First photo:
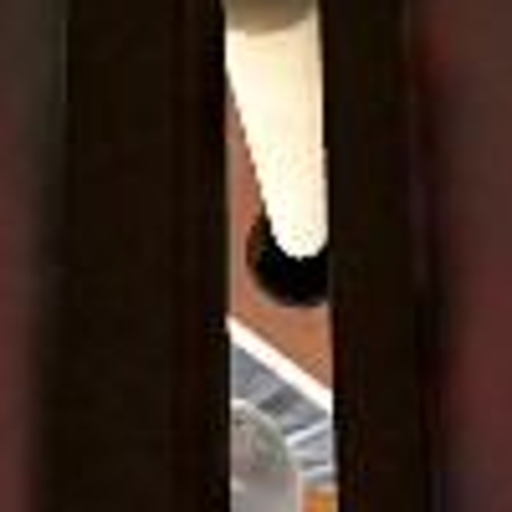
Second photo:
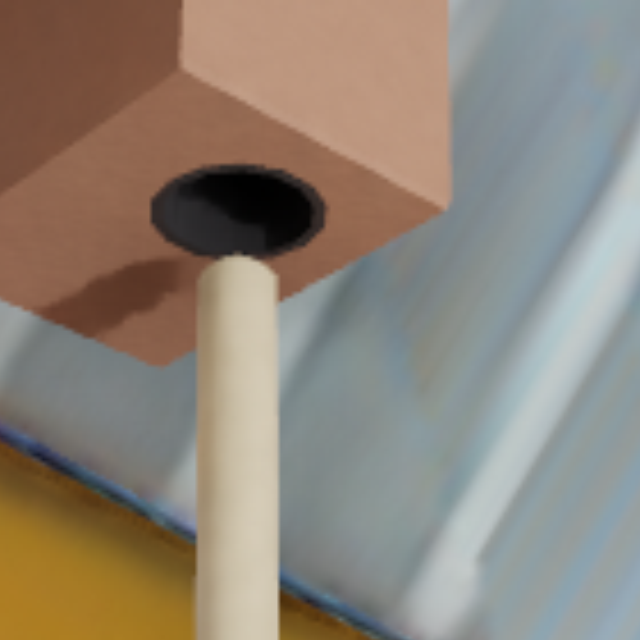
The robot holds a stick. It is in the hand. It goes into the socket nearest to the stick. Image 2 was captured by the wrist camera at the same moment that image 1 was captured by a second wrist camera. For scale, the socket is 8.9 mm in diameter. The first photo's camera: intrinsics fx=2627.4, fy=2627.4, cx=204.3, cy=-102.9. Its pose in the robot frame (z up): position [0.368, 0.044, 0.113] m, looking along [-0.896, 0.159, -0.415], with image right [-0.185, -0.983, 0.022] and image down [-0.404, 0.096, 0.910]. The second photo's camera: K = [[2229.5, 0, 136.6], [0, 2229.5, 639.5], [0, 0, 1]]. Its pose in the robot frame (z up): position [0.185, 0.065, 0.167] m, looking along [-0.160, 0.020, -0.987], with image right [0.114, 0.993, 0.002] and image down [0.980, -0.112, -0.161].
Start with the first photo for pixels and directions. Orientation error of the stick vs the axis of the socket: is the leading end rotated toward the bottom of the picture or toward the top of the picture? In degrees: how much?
Up, 1°
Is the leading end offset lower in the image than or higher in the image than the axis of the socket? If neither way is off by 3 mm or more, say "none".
none
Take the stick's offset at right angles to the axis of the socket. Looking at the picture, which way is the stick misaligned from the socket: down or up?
Up
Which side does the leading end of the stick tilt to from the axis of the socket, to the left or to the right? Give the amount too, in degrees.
Right, 1°
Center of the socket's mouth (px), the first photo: (302, 251)
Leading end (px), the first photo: (300, 232)
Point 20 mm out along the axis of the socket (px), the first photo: (305, 233)
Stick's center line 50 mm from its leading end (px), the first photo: (293, 180)
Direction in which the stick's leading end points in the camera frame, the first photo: [0.05, 0.20, 0.98]
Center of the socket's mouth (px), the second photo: (238, 214)
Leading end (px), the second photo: (237, 266)
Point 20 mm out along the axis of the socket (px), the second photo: (228, 526)
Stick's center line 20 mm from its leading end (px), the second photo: (236, 579)
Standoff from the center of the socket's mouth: 2.6 mm
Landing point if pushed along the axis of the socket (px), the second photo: (238, 228)
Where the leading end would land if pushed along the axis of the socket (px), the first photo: (300, 234)
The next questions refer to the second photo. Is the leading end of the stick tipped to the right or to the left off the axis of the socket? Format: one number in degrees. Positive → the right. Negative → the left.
-2
